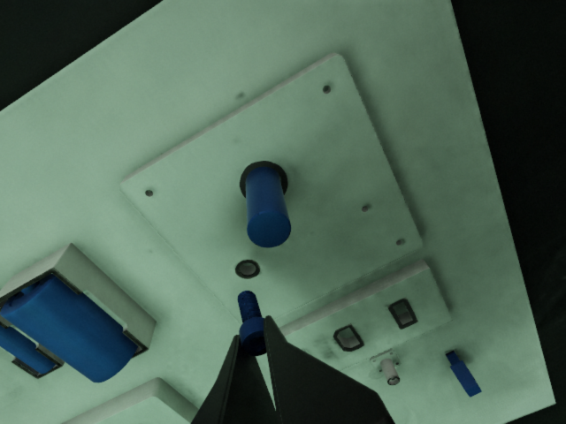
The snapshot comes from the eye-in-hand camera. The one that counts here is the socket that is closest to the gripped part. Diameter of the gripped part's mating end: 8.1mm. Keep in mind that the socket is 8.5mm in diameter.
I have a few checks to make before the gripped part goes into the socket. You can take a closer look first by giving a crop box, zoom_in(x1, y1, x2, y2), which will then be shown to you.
zoom_in(160, 210, 300, 350)
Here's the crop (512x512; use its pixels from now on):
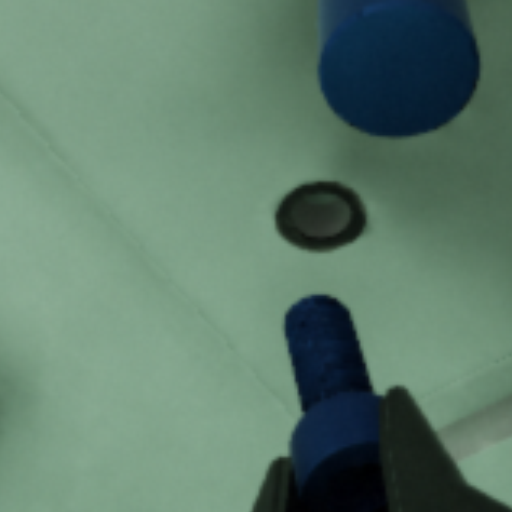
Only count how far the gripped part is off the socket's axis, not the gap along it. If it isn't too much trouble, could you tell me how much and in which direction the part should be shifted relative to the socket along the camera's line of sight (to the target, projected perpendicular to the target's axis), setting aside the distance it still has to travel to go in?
7.0 mm away from the camera
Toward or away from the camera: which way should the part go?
Away from the camera
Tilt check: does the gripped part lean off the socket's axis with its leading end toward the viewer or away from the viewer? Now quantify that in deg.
away, 4 degrees
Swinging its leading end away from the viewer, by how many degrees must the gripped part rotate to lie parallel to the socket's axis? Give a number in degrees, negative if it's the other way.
-4
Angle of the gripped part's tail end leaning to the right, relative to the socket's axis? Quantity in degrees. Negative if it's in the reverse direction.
8
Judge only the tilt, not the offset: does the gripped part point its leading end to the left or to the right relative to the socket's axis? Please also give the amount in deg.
left, 8 degrees
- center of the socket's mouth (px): (321, 217)
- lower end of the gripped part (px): (317, 321)
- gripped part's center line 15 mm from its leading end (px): (339, 404)
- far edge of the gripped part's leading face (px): (318, 348)
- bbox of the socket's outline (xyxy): [291, 193, 351, 241]
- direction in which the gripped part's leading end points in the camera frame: [-0.25, -0.41, 0.88]
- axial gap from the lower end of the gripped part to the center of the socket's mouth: 29.2 mm
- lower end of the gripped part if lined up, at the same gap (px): (325, 364)
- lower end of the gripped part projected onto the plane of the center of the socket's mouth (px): (313, 177)
